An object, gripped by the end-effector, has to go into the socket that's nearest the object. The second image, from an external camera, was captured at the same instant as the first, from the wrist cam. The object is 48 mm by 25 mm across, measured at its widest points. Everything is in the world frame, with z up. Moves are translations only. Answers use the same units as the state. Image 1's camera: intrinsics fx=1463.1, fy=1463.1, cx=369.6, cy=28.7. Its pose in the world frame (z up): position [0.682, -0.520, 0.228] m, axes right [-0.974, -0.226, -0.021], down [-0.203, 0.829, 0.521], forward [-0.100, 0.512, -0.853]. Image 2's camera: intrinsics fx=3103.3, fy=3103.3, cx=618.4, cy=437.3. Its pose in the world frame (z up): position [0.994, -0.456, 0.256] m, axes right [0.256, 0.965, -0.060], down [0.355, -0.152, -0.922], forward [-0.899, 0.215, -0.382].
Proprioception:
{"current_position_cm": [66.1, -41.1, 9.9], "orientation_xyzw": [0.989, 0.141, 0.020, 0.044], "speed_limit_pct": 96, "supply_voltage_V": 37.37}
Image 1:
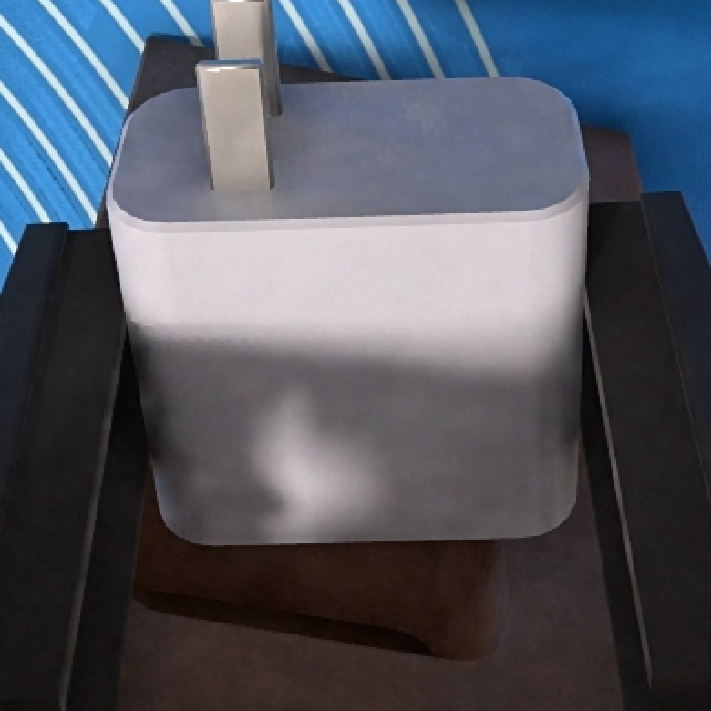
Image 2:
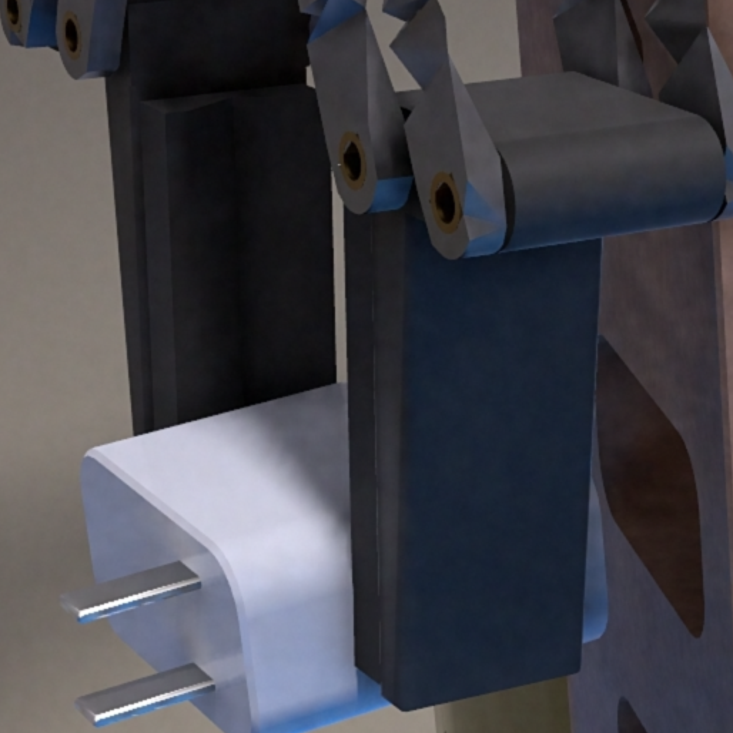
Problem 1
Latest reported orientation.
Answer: [0.989, 0.141, 0.020, 0.044]
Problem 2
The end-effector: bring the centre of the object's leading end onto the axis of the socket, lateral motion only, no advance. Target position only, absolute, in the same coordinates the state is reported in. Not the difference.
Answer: [66.4, -41.1, 9.9]
